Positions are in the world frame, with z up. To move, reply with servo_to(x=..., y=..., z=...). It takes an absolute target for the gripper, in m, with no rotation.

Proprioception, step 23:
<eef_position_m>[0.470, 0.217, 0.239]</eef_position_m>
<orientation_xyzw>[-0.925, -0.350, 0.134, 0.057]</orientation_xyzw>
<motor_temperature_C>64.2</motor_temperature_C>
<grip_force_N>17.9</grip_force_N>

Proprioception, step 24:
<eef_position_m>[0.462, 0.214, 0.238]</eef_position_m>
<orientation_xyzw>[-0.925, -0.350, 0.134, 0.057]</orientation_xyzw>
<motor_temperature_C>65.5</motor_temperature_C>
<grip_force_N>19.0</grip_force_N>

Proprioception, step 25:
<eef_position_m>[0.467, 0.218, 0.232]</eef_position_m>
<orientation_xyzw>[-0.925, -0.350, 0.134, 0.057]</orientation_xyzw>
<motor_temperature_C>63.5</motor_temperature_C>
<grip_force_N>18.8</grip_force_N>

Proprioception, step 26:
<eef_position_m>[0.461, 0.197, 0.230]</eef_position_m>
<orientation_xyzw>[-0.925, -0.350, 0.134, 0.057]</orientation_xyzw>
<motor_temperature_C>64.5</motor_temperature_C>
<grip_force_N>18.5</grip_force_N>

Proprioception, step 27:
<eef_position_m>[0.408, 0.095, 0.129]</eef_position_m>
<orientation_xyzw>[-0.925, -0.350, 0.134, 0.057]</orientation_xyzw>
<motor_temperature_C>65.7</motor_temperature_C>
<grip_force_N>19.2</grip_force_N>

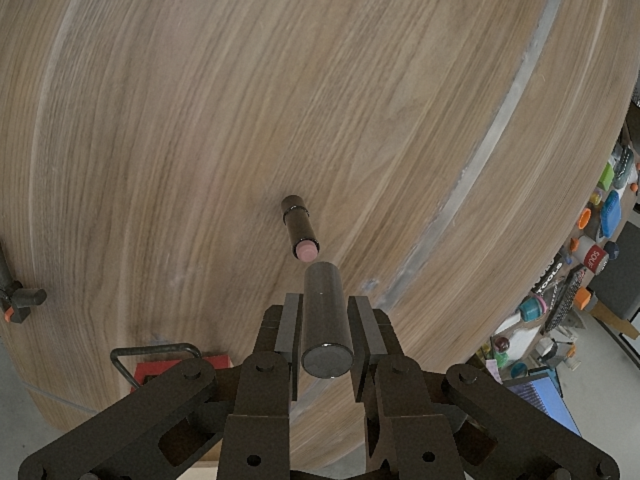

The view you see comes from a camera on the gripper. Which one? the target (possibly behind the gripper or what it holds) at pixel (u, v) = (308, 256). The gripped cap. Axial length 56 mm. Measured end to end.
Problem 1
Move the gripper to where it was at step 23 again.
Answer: servo_to(x=0.470, y=0.217, z=0.239)
